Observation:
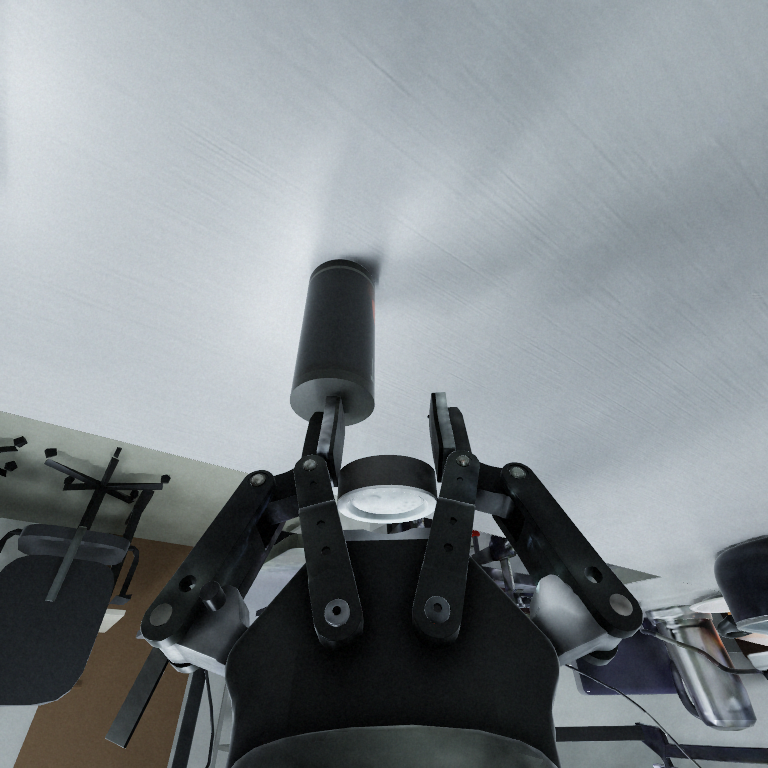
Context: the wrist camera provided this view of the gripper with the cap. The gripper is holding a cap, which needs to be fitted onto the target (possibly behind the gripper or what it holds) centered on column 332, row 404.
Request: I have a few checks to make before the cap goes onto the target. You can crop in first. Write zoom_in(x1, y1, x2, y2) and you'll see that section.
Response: zoom_in(220, 240, 570, 590)
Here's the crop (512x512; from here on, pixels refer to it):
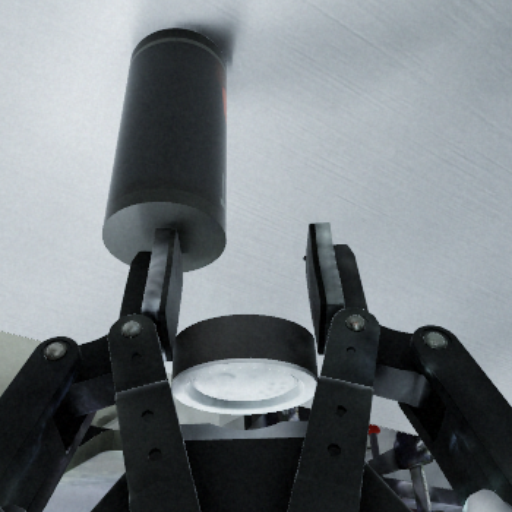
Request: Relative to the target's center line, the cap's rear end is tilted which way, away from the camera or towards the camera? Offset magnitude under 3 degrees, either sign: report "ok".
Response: ok
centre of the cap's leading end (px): (244, 346)
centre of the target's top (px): (164, 240)
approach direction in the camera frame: [-0.01, -0.78, 0.62]
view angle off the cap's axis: 66 degrees
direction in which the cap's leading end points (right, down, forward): [-0.01, -0.80, 0.60]
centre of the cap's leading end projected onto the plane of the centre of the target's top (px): (242, 240)
